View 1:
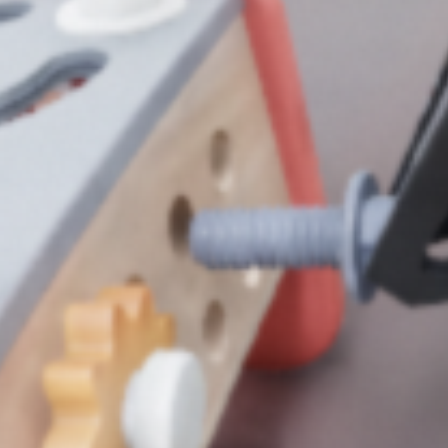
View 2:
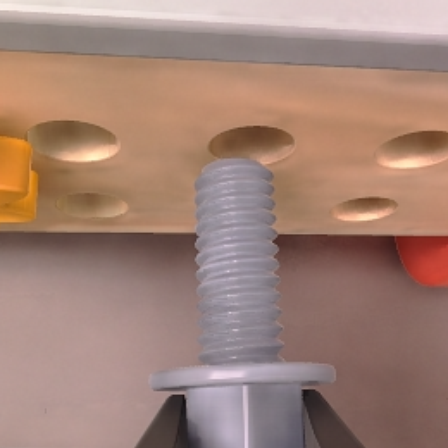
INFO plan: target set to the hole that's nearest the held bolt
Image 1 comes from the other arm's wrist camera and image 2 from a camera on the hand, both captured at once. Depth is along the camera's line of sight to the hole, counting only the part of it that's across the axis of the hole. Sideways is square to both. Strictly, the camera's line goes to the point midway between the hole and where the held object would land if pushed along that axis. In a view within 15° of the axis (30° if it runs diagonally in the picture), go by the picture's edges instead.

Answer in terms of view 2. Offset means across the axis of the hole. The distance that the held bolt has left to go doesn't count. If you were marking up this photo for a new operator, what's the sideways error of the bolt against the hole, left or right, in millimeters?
Left, 3.3 mm

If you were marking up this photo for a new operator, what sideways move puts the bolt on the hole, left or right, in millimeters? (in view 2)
Right, 3.3 mm

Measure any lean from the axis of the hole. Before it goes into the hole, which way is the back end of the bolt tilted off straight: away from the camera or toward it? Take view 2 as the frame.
The back end is tilted 2° away from the camera.

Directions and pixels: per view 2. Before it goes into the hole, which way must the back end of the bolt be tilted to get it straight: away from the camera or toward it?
The back end must be tilted 2° toward the camera.
